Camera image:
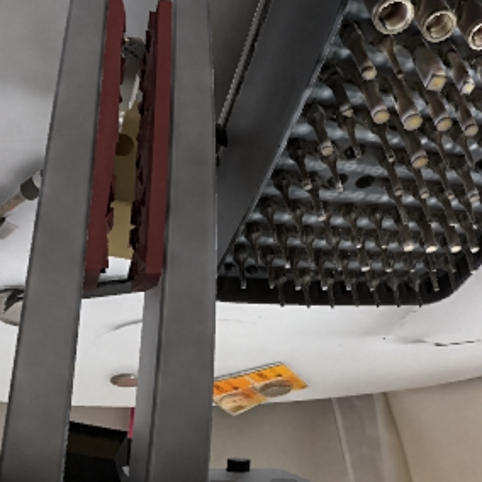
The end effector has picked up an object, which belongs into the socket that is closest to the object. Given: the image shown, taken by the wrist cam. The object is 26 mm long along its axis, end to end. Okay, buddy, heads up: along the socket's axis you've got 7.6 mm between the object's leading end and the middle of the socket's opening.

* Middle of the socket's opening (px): (121, 144)
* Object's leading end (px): (116, 125)
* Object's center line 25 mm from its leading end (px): (132, 50)
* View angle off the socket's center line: 29°
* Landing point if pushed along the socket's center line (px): (110, 143)
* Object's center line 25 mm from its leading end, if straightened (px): (141, 50)

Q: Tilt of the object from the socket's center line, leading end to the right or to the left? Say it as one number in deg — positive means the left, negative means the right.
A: -3

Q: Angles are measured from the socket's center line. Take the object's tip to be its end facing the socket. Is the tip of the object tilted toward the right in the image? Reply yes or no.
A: yes
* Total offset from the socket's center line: 2 mm
